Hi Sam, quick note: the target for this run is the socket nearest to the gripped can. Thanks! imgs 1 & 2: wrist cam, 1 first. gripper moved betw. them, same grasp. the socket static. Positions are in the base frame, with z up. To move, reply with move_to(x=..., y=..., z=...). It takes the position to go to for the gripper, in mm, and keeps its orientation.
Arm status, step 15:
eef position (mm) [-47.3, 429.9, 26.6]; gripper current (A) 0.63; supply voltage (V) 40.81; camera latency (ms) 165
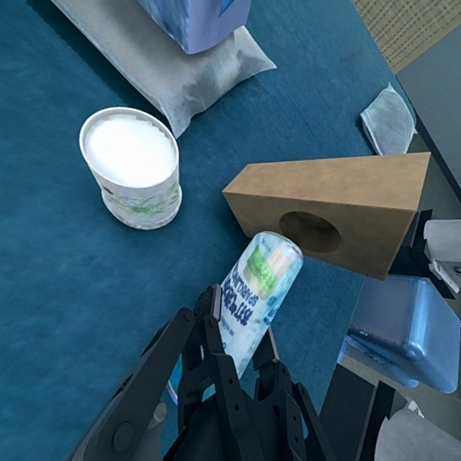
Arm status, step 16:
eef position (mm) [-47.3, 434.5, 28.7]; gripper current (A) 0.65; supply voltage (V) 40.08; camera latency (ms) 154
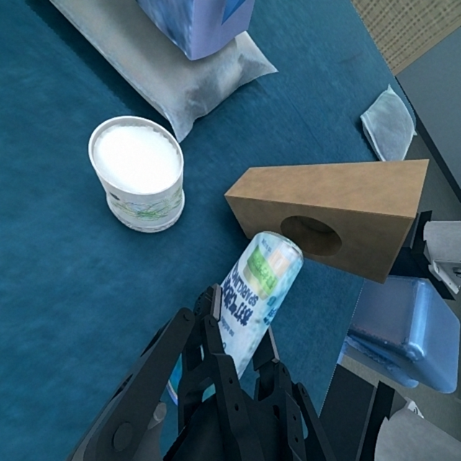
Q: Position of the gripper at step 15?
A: [-47.3, 429.9, 26.6]
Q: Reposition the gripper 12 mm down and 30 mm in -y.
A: move_to(x=-47.3, y=404.5, z=16.7)
